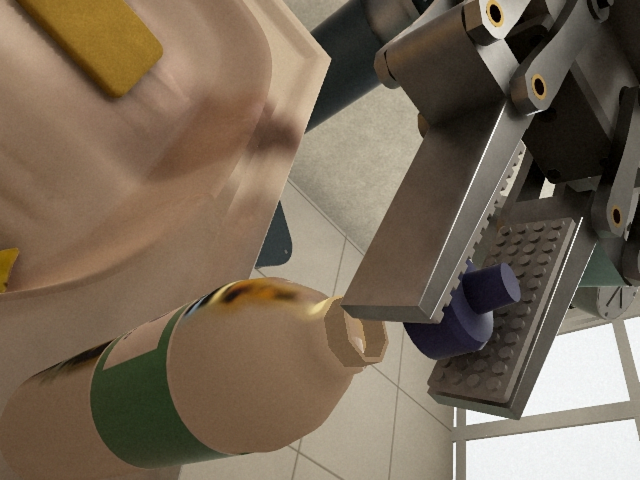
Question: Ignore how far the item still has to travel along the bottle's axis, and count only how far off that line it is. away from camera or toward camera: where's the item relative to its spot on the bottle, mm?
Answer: toward camera, 2 mm
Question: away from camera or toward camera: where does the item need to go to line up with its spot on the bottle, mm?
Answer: away from camera, 2 mm
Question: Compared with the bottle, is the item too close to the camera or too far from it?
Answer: Too close
